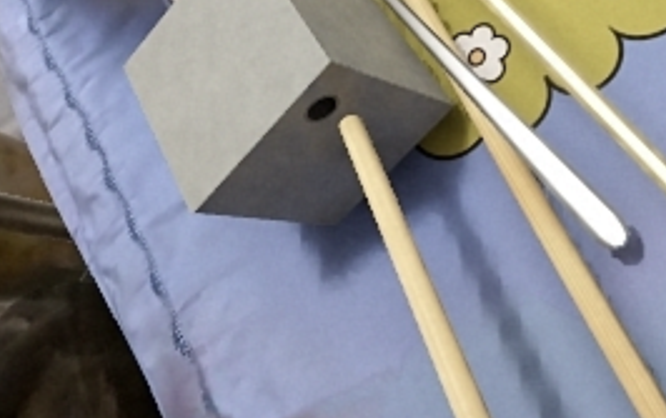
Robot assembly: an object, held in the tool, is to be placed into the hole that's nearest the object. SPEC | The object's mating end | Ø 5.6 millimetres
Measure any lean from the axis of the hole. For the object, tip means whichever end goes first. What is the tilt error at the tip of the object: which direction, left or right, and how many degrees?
Right, 8.5°
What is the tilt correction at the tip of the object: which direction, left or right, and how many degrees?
Left, 8.5°
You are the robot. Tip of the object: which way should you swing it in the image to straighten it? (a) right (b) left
b
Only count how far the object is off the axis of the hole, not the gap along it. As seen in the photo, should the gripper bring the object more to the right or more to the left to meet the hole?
It should bring it more to the left.
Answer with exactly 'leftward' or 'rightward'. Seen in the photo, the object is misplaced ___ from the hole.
rightward
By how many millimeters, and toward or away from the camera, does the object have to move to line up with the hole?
5.3 mm toward the camera.
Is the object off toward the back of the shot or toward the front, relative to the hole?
Toward the back
